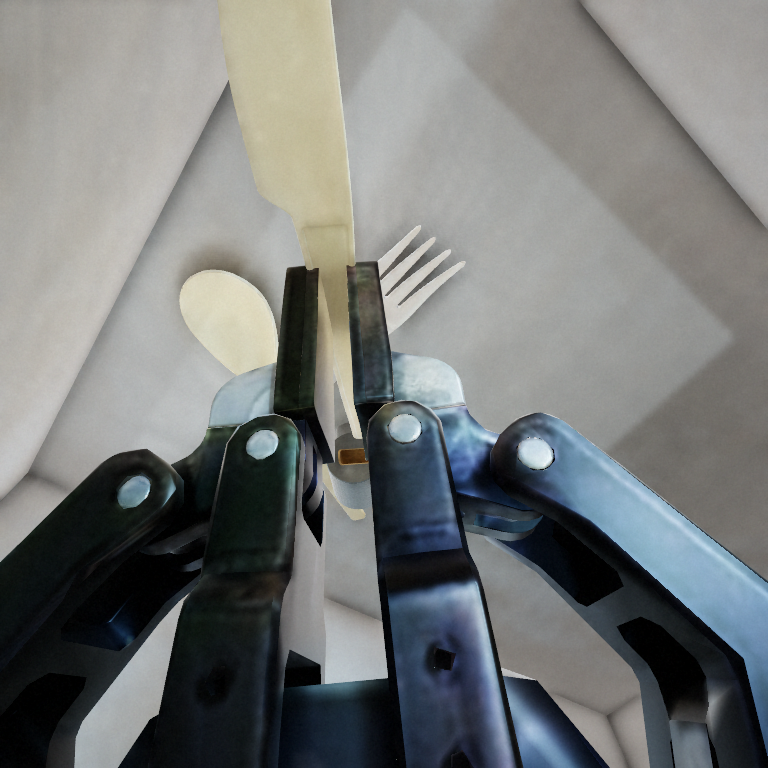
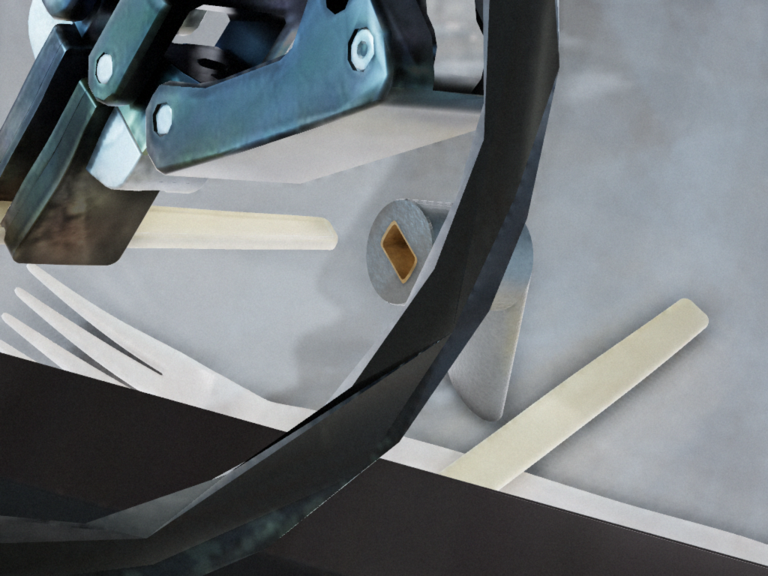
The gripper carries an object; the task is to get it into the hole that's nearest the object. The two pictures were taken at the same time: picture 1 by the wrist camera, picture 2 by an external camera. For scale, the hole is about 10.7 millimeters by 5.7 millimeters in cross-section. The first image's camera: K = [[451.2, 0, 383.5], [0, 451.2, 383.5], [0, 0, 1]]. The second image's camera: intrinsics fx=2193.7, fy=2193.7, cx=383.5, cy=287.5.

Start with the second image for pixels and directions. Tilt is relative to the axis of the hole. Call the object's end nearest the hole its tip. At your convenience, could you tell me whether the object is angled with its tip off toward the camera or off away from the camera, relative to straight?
Away
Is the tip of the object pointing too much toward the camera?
No
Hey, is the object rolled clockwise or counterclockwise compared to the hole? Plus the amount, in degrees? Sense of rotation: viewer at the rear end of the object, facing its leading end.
Counterclockwise, 0.1°
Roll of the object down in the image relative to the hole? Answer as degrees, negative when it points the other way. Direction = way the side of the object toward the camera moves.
-0.1
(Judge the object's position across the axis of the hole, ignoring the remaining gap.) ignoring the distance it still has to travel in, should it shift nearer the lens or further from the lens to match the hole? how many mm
nearer the lens, 3.2 mm
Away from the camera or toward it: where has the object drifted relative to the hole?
Away from it
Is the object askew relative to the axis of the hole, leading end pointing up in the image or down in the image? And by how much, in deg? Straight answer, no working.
Up, 1.0°
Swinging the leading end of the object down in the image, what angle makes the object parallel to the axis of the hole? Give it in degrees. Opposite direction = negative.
1.0
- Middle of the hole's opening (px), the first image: [354, 456]
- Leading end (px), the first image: [363, 435]
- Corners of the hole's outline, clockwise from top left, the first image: [339, 450], [368, 448], [369, 462], [340, 464]
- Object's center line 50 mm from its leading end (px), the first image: [346, 341]
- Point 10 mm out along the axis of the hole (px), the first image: [352, 443]
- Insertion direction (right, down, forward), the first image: [0.01, 0.58, 0.81]
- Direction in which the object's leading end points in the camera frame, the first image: [0.05, 0.57, 0.82]
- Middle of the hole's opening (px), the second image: [398, 251]
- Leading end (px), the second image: [331, 233]
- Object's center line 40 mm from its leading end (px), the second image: [160, 224]
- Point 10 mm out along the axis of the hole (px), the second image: [358, 248]
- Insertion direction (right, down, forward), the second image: [0.78, 0.05, 0.62]
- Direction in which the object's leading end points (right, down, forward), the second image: [0.76, 0.03, 0.65]
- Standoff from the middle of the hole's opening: 14.4 mm
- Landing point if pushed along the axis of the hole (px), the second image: [389, 238]
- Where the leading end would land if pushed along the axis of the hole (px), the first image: [365, 454]
